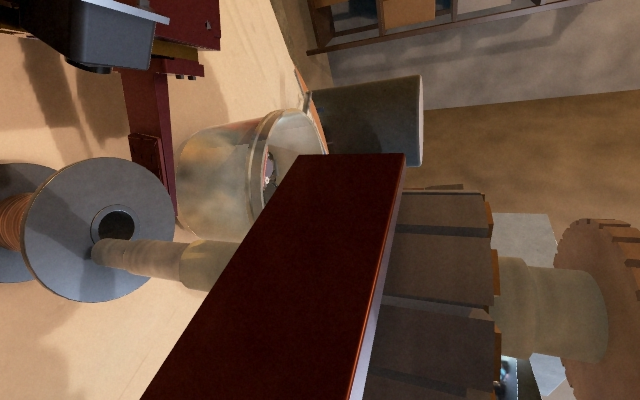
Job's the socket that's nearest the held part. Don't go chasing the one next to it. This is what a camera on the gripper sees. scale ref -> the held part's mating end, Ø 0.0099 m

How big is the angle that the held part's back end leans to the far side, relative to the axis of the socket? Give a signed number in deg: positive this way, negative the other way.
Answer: -0.5
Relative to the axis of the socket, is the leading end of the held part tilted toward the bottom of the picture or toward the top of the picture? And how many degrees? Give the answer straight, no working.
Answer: 0.5° up
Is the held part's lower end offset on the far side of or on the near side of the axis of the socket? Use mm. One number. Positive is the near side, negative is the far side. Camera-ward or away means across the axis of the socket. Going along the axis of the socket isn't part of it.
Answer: 4.8
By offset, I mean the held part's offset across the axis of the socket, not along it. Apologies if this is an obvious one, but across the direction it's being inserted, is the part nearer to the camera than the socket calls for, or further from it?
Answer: nearer
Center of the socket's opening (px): (117, 228)
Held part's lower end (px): (104, 251)
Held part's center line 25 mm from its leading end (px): (152, 258)
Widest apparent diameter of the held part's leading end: 31 px
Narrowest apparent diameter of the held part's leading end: 26 px
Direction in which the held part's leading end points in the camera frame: [-0.92, -0.02, 0.38]
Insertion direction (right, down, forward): [-0.93, -0.01, 0.37]
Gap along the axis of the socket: 2.9 mm
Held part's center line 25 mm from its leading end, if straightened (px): (153, 257)
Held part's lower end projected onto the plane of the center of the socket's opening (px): (99, 251)
